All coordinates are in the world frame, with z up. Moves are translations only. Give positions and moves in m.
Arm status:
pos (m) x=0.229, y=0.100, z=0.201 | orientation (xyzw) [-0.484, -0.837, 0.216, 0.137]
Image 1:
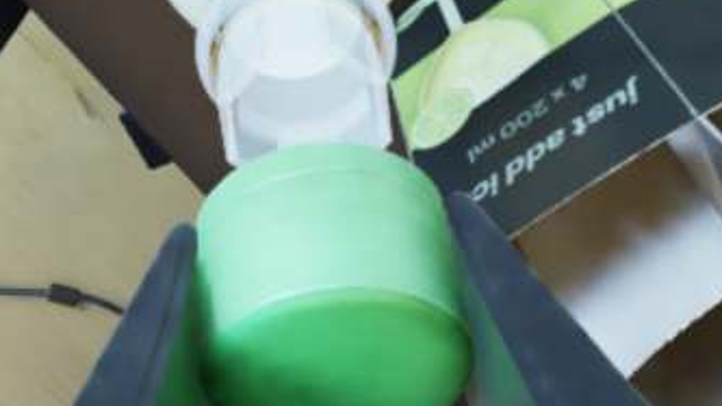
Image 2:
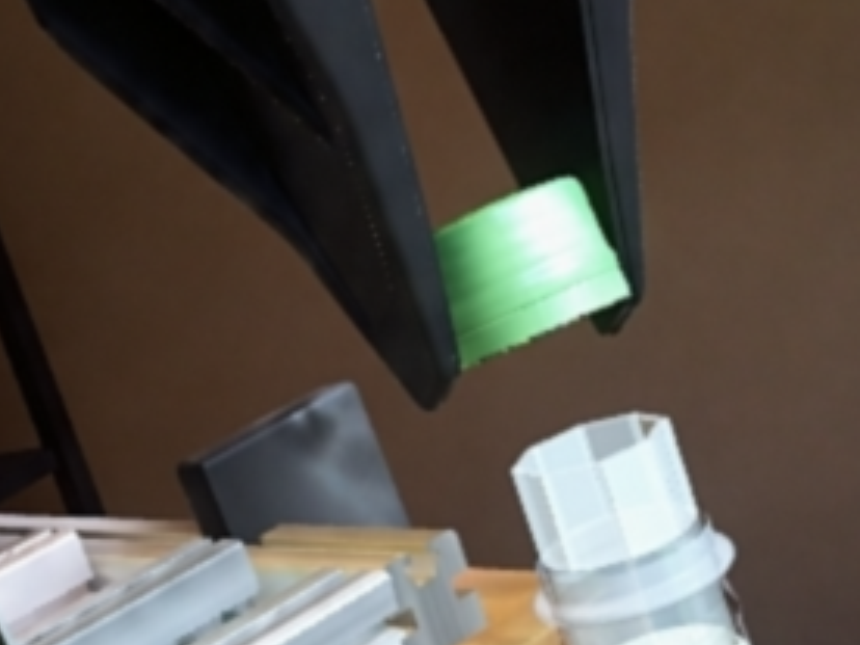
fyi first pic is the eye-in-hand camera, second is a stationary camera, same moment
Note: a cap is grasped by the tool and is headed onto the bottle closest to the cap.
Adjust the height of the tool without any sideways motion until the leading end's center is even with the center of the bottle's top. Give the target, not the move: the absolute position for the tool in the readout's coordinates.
x=0.229, y=0.100, z=0.187
